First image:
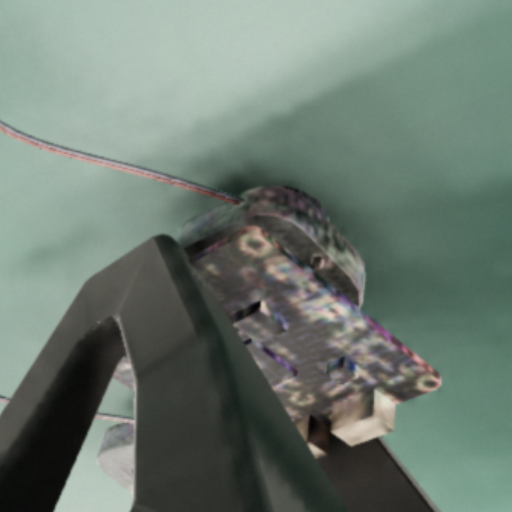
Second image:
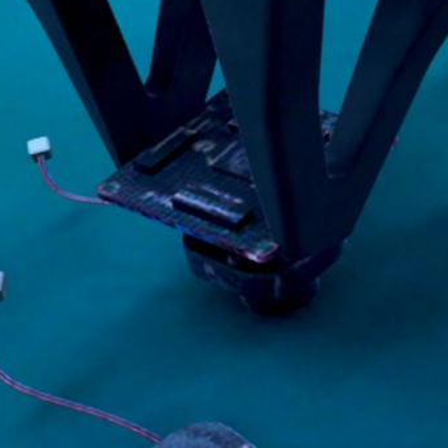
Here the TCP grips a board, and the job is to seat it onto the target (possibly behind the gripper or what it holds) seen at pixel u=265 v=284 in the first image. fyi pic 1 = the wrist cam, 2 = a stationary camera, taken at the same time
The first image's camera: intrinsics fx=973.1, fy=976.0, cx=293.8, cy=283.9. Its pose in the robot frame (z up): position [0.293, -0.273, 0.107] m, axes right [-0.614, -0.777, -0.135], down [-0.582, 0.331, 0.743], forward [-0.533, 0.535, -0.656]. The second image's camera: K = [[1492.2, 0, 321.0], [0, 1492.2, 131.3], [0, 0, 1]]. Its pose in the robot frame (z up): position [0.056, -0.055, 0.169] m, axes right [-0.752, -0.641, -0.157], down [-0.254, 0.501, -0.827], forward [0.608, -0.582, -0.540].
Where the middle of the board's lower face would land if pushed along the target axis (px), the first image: [264, 286]
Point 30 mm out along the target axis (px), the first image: [228, 463]
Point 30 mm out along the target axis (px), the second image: [229, 82]
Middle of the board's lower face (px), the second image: [248, 171]
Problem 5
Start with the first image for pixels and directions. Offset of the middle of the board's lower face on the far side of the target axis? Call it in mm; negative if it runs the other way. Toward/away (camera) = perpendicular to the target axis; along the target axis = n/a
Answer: 0.4
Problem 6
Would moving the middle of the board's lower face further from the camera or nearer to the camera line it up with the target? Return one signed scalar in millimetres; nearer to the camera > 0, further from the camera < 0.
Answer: 0.4
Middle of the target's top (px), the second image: [261, 225]
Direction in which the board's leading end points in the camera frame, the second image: [0.12, 0.82, 0.56]
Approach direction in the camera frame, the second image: [0.16, 0.83, 0.54]
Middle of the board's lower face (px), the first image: [250, 352]
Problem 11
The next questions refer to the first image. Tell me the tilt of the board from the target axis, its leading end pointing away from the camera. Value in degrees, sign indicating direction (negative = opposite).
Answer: -1.3
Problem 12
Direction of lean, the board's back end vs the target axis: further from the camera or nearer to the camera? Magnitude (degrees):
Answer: 1.3° further
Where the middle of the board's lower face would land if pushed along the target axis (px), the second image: [261, 227]
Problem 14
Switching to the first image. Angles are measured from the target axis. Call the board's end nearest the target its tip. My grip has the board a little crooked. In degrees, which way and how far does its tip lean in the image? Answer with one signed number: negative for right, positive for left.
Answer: 2.2°
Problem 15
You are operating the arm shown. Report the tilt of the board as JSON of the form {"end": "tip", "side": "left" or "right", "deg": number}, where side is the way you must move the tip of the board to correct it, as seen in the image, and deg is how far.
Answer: {"end": "tip", "side": "right", "deg": 2.2}
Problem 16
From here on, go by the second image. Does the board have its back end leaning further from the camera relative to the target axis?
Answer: No
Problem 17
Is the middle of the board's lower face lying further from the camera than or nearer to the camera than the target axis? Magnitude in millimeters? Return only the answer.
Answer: 0.3 mm nearer
